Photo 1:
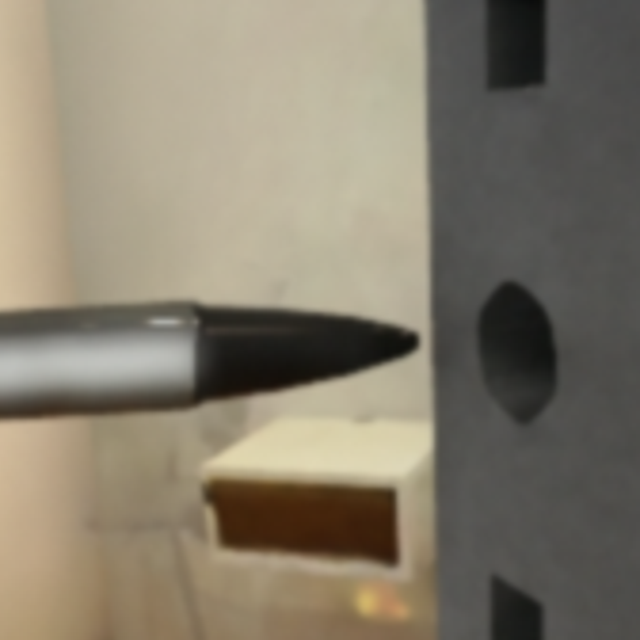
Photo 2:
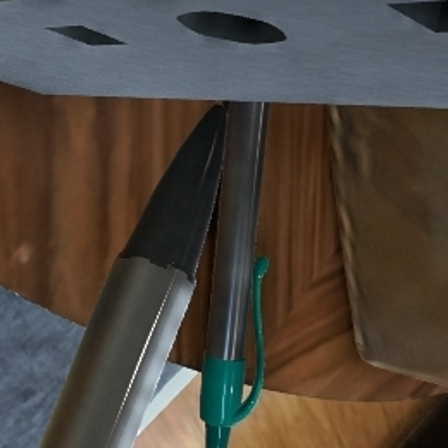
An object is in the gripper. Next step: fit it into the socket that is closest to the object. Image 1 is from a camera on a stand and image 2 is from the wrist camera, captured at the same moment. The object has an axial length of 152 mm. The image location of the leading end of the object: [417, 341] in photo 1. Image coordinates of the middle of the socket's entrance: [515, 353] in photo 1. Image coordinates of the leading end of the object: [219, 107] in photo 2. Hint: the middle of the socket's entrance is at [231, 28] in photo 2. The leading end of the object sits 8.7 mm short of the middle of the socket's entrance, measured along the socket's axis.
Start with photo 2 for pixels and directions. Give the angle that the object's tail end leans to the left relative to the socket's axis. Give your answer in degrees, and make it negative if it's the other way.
8.6

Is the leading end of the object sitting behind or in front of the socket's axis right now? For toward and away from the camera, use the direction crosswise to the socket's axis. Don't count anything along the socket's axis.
in front

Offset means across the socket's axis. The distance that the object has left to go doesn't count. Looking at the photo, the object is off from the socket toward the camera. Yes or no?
Yes

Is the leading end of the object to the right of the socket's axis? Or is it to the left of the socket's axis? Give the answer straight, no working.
right

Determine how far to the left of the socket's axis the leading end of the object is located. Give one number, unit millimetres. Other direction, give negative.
-0.7

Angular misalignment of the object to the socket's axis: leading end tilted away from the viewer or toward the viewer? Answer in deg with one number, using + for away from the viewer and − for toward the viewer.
12.2

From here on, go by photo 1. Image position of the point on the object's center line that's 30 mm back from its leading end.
[61, 359]

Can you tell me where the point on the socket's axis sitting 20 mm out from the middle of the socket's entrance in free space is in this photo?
[300, 388]

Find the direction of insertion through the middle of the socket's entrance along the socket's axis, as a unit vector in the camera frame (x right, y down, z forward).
[0.96, -0.16, 0.25]

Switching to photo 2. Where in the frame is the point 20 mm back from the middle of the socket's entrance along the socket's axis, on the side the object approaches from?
[190, 211]

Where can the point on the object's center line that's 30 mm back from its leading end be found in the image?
[116, 371]

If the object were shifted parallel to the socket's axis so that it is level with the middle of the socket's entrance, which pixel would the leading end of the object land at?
[238, 24]

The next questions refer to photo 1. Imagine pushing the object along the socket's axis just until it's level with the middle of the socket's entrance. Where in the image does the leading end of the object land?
[507, 327]
